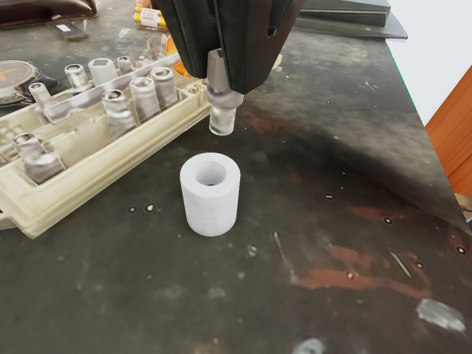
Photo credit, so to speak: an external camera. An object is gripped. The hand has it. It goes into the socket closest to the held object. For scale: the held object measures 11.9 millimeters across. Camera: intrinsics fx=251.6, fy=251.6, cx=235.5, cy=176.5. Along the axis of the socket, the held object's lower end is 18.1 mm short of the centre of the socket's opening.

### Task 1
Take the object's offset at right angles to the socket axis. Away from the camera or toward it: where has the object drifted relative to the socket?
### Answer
Away from it

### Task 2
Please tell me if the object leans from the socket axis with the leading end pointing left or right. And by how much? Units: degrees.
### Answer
left, 5 degrees

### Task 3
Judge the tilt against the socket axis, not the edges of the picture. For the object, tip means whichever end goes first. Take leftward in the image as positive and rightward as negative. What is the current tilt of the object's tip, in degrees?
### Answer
5°

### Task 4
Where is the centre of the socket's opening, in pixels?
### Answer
[210, 172]

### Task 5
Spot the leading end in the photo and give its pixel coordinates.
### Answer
[221, 129]

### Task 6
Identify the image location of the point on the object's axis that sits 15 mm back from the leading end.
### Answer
[225, 88]

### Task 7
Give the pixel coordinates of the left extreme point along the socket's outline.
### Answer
[193, 173]

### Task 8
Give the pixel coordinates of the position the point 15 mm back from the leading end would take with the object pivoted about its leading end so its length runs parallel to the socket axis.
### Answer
[221, 90]

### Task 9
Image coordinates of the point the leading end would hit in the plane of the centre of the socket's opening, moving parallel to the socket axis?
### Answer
[220, 164]

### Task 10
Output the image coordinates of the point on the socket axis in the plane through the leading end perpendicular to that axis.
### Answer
[209, 137]
